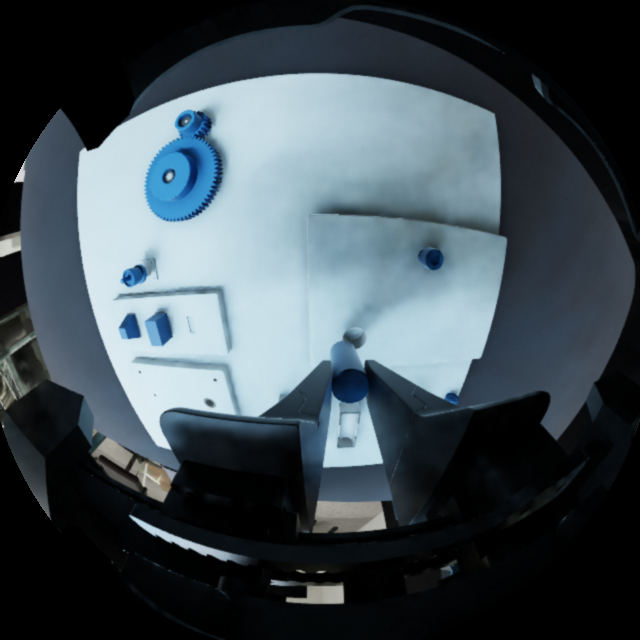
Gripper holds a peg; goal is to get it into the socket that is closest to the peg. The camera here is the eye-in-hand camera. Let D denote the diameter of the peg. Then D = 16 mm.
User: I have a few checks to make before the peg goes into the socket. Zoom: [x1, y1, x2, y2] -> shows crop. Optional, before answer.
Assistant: [270, 290, 420, 440]
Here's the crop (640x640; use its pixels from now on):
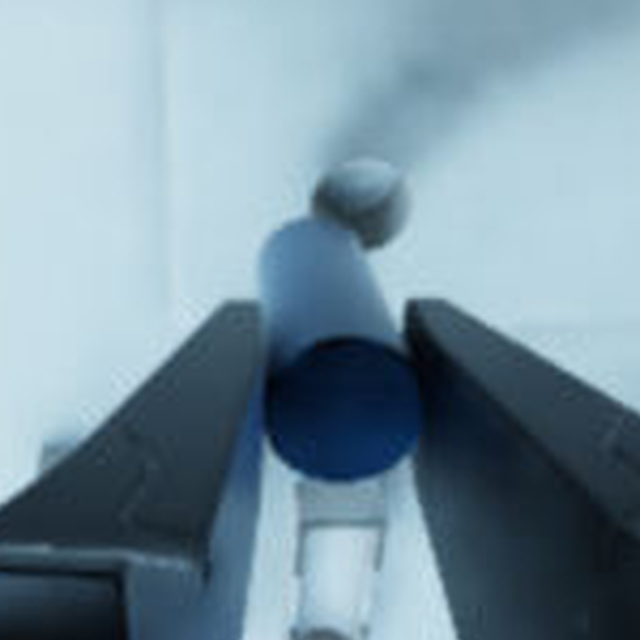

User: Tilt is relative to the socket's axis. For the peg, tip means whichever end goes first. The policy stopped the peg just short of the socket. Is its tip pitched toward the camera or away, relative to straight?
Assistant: Its tip is pitched away from the camera.

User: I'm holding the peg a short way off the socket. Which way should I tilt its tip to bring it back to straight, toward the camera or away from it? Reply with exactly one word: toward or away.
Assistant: toward

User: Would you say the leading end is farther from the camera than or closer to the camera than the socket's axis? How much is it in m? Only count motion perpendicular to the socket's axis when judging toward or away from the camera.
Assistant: Closer, 0.0029 m

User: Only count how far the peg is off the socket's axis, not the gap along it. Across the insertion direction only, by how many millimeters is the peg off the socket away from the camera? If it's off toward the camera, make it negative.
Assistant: -2.9 mm

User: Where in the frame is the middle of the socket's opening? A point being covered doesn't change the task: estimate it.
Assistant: [361, 207]

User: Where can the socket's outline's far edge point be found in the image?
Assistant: [371, 250]

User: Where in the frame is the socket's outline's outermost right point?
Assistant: [411, 194]

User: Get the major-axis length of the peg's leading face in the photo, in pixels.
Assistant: 112 px

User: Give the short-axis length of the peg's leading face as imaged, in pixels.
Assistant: 106 px

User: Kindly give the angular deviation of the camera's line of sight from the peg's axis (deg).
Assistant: 17 degrees

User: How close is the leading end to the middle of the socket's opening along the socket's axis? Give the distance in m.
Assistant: 0.0194 m

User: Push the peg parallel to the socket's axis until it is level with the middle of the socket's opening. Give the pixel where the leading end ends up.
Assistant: [299, 206]
